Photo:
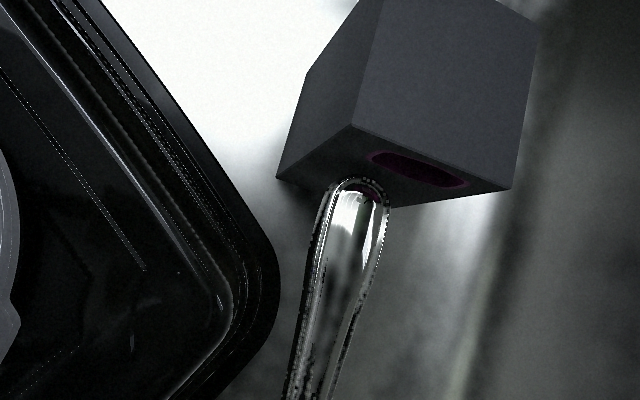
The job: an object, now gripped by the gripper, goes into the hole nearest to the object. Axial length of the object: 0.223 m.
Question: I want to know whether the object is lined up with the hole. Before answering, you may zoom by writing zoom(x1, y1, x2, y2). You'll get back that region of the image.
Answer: zoom(200, 30, 570, 400)
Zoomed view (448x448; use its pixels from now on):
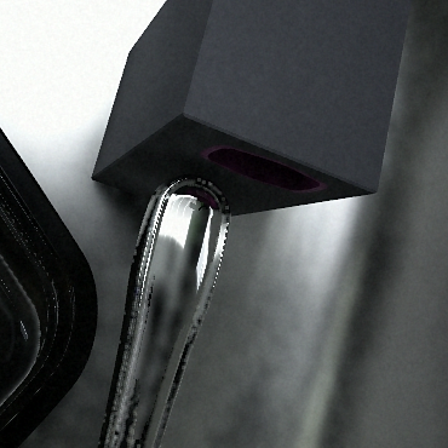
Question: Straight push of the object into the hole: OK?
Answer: Not yet. Tilt the object's tail end 3.7° to the far side, pivoting on its leading end. Move the object 13.5 mm right and 9.7 mm to the near side. Then push it straight in.
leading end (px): [199, 178]
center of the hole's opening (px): [263, 170]
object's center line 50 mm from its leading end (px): [143, 393]
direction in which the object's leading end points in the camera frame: [0.27, -0.93, 0.25]
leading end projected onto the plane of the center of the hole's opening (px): [201, 170]
